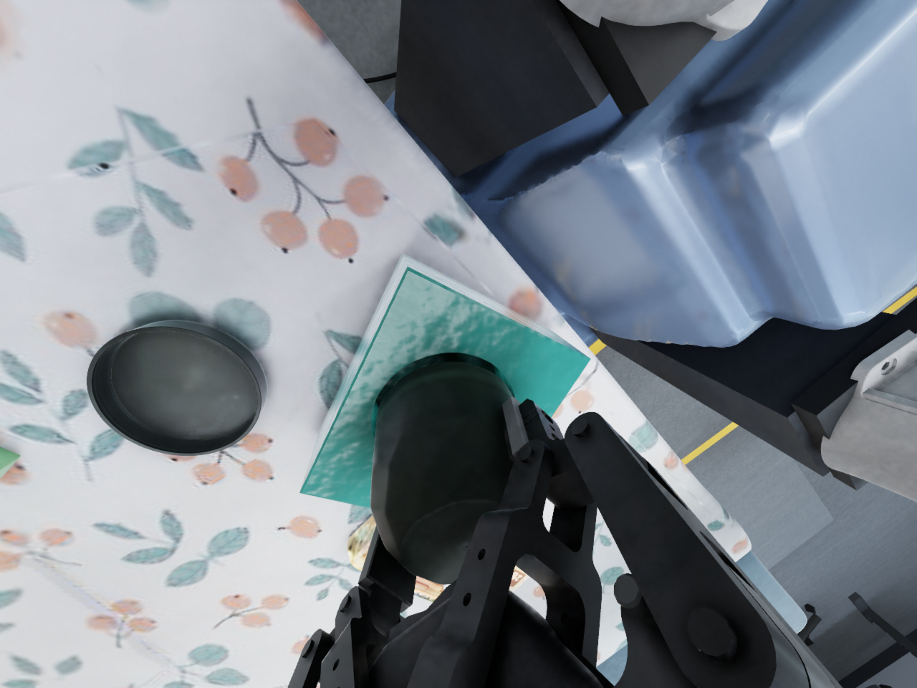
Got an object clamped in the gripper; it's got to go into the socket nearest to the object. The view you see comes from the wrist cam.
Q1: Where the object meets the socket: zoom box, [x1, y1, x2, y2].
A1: [270, 280, 590, 600]
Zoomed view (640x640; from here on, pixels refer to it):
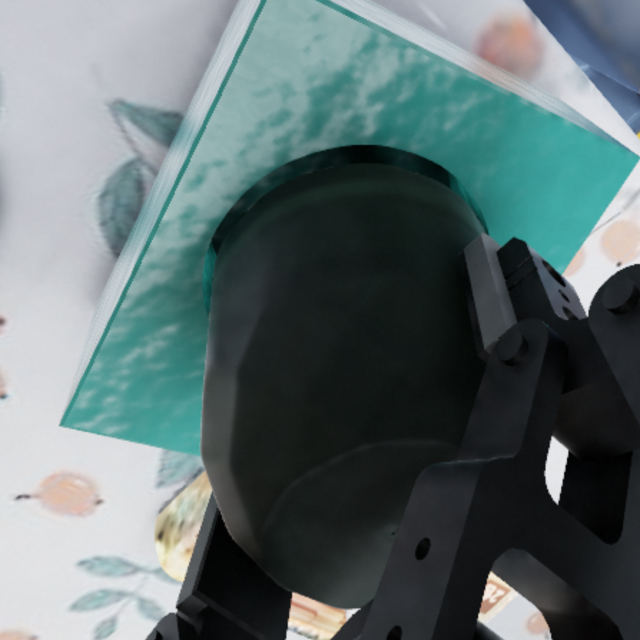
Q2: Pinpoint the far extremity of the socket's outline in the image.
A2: [383, 385]
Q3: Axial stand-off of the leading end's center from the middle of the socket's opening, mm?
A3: 5 mm
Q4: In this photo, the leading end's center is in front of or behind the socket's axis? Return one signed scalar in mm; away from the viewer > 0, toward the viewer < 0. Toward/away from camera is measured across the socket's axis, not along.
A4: 0
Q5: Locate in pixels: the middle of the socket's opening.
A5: [352, 279]
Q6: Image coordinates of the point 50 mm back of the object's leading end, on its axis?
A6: [380, 446]
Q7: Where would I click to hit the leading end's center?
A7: [356, 287]
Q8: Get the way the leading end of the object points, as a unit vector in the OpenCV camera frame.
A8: [-0.12, -0.43, 0.90]
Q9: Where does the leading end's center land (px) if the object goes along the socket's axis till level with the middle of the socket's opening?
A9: [353, 278]
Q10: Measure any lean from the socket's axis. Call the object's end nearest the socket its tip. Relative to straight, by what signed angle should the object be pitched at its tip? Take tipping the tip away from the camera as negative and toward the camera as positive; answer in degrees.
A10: -2°
